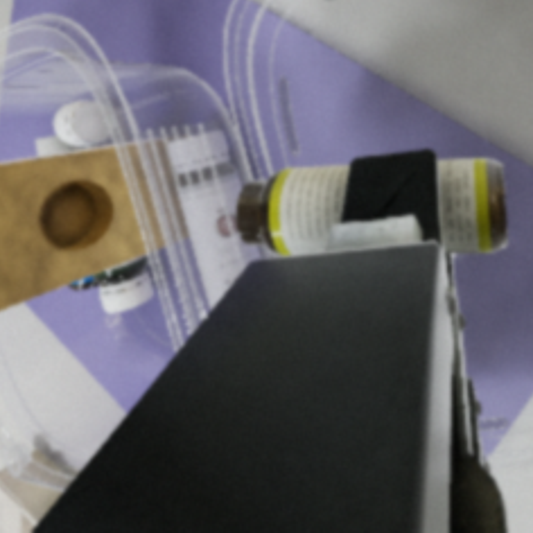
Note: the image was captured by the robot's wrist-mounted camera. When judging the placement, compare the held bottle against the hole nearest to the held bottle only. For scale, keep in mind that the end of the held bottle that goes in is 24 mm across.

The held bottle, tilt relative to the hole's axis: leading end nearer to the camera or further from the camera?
Nearer
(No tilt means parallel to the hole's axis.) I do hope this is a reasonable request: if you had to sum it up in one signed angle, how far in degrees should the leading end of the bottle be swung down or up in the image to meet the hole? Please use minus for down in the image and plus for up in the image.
+2°
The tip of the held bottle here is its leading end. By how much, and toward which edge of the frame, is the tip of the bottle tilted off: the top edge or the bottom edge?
2° toward the bottom edge
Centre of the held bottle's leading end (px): (253, 212)
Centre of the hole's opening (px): (78, 214)
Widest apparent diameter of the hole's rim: 77 px
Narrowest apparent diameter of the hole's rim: 67 px
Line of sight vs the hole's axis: 29°
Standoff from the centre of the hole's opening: 84.1 mm
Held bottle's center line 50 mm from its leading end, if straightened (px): (412, 212)
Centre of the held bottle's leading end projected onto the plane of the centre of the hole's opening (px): (78, 213)
